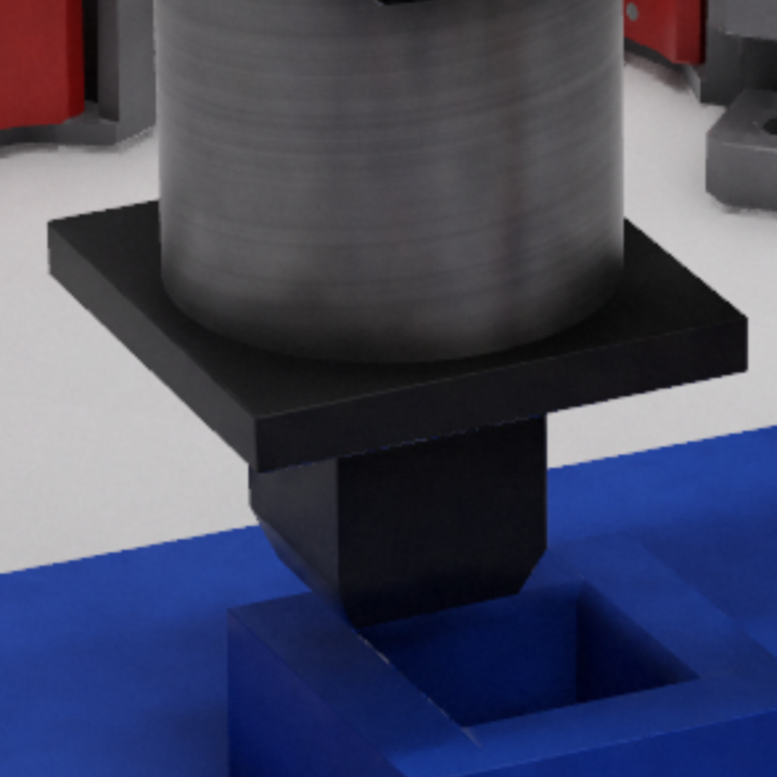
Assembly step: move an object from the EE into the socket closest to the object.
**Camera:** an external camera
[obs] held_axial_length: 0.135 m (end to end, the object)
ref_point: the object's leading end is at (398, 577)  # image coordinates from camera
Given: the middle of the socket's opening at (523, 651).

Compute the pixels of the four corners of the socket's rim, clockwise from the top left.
(354, 627), (580, 581), (695, 676), (464, 725)
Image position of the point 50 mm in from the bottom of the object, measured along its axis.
(389, 53)
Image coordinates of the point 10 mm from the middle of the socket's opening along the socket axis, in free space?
(524, 548)
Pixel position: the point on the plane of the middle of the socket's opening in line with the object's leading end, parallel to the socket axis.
(398, 656)
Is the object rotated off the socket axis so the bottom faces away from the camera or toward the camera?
away
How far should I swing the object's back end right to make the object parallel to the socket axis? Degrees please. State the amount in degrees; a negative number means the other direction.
1
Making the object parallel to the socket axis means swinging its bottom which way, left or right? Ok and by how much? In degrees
left, 1 deg
